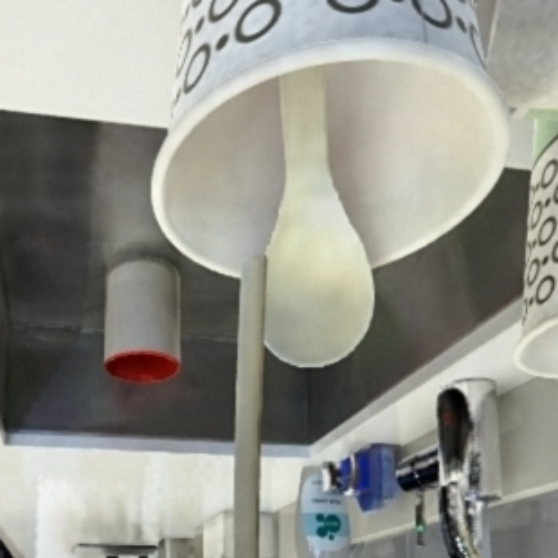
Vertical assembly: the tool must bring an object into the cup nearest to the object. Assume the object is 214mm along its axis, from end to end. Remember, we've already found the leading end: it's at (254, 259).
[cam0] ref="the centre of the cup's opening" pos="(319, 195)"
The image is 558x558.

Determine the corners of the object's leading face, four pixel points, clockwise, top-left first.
(241, 258), (264, 253), (267, 259), (244, 264)

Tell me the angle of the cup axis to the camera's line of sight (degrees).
56°

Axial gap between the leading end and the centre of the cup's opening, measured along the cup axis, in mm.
12.3 mm

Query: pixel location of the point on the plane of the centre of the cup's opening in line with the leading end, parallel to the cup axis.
(253, 217)

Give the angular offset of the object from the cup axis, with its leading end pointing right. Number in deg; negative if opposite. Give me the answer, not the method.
1

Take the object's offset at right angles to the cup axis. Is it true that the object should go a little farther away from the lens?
No

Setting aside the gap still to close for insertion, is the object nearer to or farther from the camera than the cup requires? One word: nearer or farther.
farther
